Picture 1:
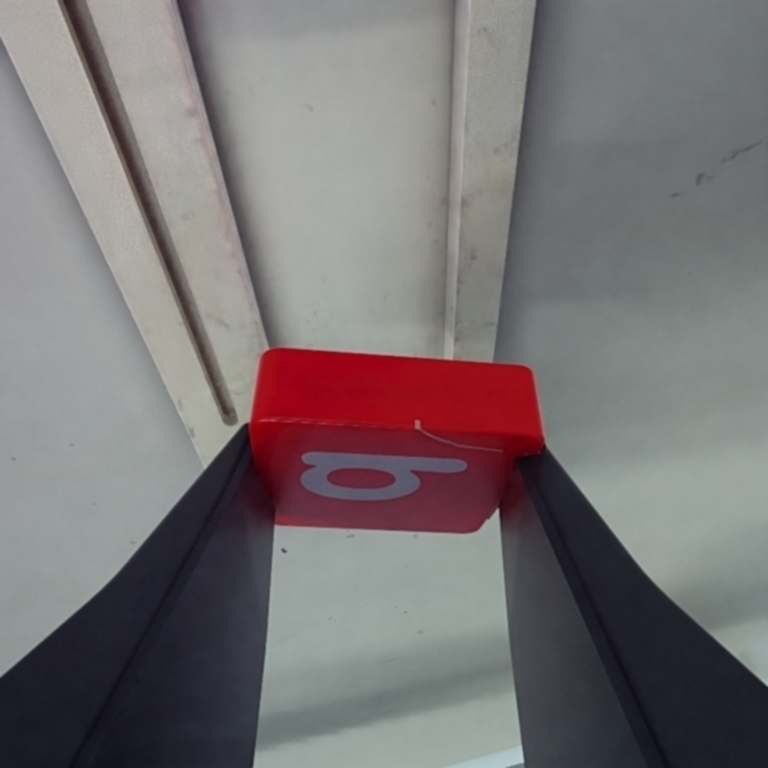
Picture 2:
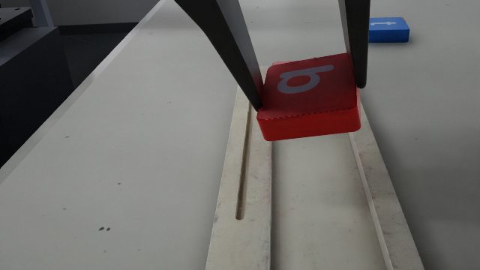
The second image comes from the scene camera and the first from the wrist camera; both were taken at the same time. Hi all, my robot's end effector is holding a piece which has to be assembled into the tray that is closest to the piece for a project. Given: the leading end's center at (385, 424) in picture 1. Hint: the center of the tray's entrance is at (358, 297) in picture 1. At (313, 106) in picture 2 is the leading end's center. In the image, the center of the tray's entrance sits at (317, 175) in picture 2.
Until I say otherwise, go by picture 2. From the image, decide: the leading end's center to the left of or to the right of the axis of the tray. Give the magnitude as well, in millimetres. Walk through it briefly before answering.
Leading end at (313, 106), tray at (317, 175)
Gap along the axis ≈ 28.4 mm
Pushed straight in, it lands at (312, 175)
Its miss has a component of 4.9 px to the left
Scale that way ≈ 2.75 px/mm
Offset = 4.9 / 2.75 = 1.8 mm
So: Left, 1.8 mm
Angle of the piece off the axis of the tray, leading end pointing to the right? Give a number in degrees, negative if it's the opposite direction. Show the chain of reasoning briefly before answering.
Leading end at (313, 106)
10 mm back along its center line: (307, 82)
If it were straight, that would be at (313, 78)
The difference has a component of 6.5 px to the left
At about 3.08 px/mm, that's 6.5 / 3.08 = 2.1 mm
Its back end leans asin(2.1 / 10) = 12° that way, so its leading end points to the right
So: 12
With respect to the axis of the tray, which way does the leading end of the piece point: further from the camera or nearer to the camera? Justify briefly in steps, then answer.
Leading end at (313, 106)
10 mm back along its center line: (307, 82)
If it were straight, that would be at (313, 78)
The difference has a component of 2.4 px nearer to the camera
At about 1.17 px/mm, that's 2.4 / 1.17 = 2.1 mm
Its back end leans asin(2.1 / 10) = 12° that way, so its leading end points further from the camera
So: Further
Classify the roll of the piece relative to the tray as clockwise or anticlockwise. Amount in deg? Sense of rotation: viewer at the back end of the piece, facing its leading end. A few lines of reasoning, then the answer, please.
Across its leading end, its midline runs from (269, 112) to (360, 99)
Matched to the tray, that would run from (268, 116) to (360, 95)
So it's rolled about 9° clockwise
So: Clockwise, 9°
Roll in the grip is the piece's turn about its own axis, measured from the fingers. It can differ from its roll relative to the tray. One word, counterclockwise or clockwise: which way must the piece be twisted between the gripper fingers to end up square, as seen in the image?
counterclockwise
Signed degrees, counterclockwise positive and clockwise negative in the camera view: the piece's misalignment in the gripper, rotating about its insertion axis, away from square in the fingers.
-9°
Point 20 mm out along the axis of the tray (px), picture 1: (384, 379)
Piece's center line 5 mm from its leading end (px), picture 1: (385, 458)
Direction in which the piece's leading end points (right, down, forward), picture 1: [0.00, -0.84, 0.55]
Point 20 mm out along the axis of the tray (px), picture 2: (318, 127)
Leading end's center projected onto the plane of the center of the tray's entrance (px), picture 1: (348, 298)
